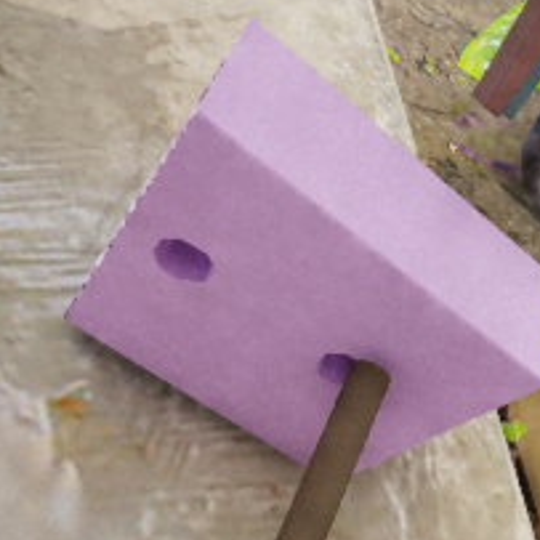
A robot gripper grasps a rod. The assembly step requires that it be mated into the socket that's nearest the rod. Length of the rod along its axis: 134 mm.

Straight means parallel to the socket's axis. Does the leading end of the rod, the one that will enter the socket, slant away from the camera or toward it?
toward

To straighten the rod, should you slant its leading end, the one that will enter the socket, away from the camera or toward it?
away

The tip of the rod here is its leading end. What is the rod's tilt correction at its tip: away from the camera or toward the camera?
The tip needs 8° away from the camera.

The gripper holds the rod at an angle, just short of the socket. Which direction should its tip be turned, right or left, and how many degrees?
Left, 6 degrees

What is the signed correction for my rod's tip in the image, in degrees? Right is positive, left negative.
-6°

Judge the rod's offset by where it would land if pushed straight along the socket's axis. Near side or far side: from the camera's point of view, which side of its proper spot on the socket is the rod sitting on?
Near side

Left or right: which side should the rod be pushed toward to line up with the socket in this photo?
left
